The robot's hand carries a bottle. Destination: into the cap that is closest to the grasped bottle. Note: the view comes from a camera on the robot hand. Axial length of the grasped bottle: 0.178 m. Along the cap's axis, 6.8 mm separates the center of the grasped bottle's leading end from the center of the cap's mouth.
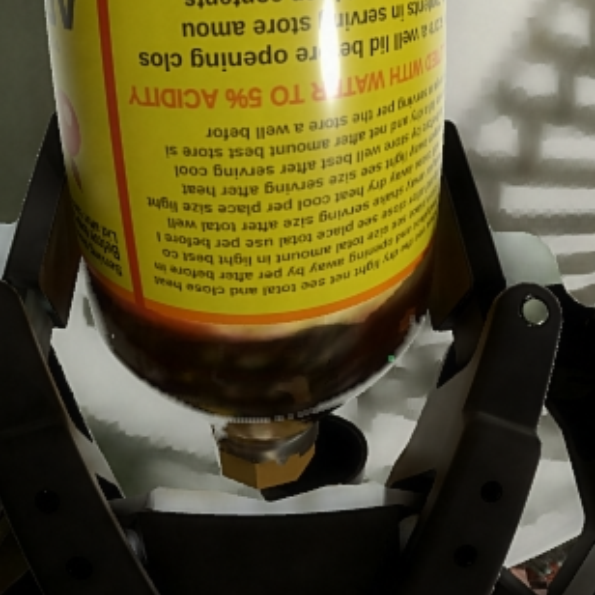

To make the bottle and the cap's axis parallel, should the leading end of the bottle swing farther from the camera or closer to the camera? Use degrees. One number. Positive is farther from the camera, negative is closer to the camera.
1
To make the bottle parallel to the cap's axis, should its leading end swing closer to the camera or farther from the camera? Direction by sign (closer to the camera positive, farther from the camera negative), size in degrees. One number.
-1
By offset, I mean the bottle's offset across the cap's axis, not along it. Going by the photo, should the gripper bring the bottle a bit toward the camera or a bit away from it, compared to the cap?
A bit away from the camera, 4.6 mm.
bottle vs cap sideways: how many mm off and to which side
12.5 mm, left
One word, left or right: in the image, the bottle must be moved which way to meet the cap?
right
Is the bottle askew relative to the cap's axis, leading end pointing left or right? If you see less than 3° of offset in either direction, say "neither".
neither
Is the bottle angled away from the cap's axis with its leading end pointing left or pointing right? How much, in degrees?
Left, 1°
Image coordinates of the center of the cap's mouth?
(311, 451)
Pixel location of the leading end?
(263, 452)
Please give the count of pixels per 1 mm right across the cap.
3.7
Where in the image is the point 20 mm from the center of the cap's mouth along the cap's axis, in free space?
(311, 406)
